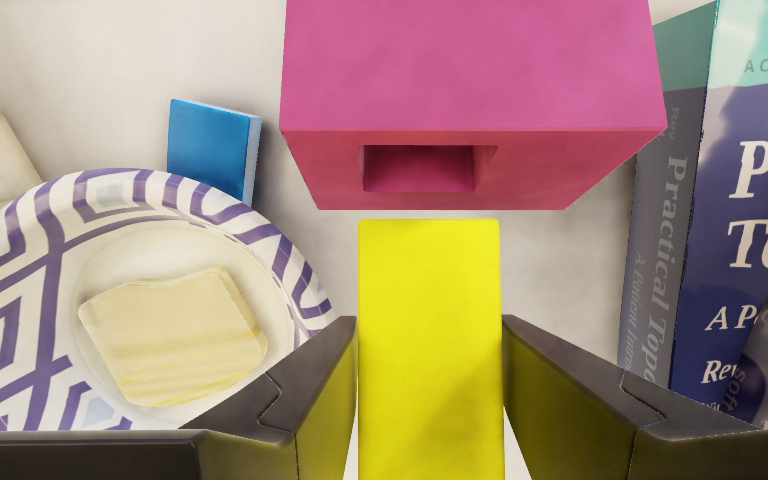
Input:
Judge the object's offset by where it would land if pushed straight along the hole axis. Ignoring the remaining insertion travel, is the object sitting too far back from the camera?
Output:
No.

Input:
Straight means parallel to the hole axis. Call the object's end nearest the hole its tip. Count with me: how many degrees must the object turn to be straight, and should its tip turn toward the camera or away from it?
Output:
10 degrees, away from the camera.

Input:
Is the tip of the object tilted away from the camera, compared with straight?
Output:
No
